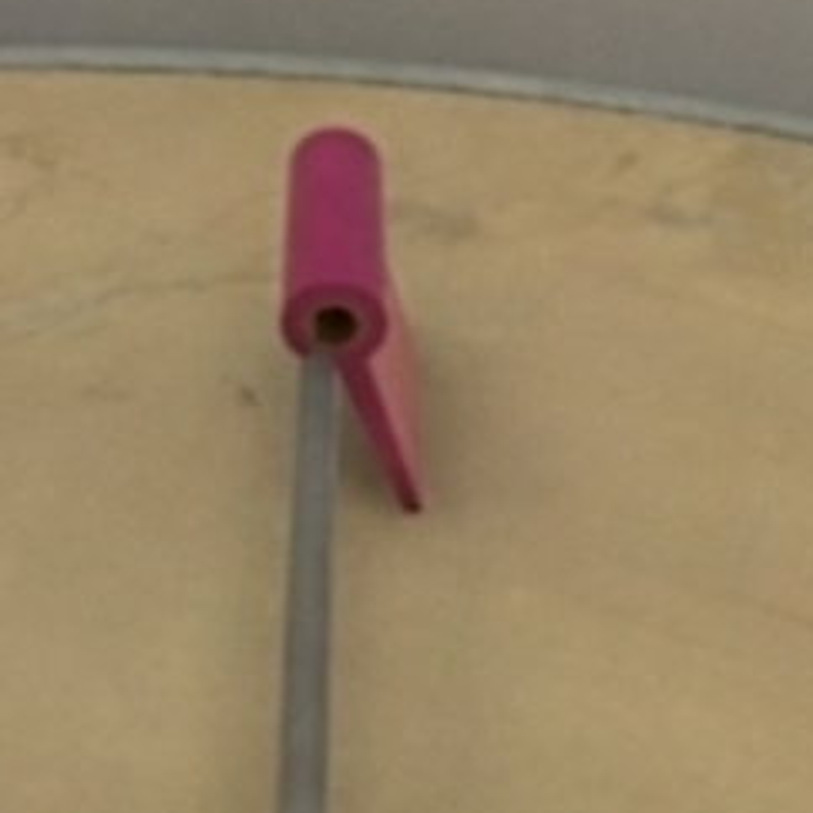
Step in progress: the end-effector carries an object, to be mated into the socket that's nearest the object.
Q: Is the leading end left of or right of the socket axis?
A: left

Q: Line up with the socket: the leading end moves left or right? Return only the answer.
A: right

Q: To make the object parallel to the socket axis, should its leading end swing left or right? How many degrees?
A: 1 degree left

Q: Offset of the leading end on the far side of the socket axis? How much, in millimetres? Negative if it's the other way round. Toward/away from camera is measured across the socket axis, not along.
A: 4.0
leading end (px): (318, 350)
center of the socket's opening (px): (334, 325)
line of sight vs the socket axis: 36 degrees
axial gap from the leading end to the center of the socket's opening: 1.4 mm
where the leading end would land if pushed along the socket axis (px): (319, 345)
